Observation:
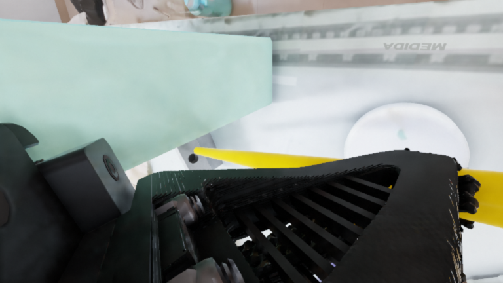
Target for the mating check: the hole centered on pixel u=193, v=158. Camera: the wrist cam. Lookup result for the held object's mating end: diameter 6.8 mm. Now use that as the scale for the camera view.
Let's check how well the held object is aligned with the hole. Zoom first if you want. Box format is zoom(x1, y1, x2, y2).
zoom(150, 100, 250, 200)
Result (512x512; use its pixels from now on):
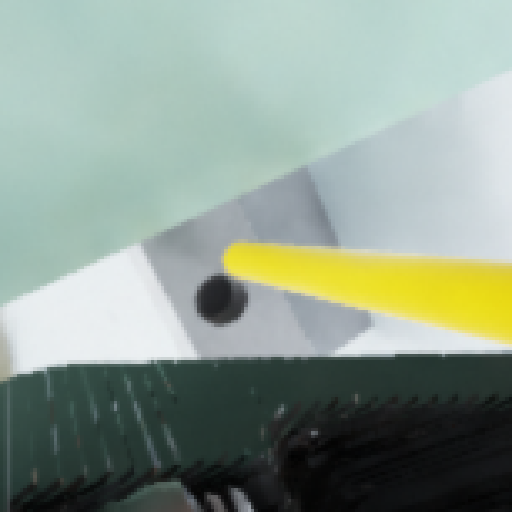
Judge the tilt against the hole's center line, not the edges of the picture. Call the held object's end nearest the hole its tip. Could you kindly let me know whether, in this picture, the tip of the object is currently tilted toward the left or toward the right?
The tip is tilted toward the left.
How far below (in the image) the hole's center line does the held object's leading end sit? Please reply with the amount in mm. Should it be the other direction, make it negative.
-8.5
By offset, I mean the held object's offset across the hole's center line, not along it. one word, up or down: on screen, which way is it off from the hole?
up
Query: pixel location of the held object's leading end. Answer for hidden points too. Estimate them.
[240, 259]
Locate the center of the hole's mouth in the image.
[221, 299]
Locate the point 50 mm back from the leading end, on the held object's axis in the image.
[389, 283]
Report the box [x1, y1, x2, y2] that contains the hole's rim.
[195, 274, 247, 325]
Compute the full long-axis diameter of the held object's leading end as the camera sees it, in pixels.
37 px
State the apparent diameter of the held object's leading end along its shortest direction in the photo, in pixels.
34 px
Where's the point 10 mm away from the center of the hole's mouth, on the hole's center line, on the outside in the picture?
[232, 305]
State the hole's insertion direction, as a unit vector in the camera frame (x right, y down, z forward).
[-0.44, -0.02, 0.90]
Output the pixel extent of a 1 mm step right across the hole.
5.4
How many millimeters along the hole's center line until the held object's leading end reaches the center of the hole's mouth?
Unclear when looking along the axis: roughly 8 to 30 mm. A look from the side would help.
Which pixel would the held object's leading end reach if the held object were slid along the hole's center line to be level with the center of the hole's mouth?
[222, 254]
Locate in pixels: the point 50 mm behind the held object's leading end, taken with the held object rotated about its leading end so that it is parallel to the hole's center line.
[319, 282]
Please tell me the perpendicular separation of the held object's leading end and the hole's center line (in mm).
8.5 mm
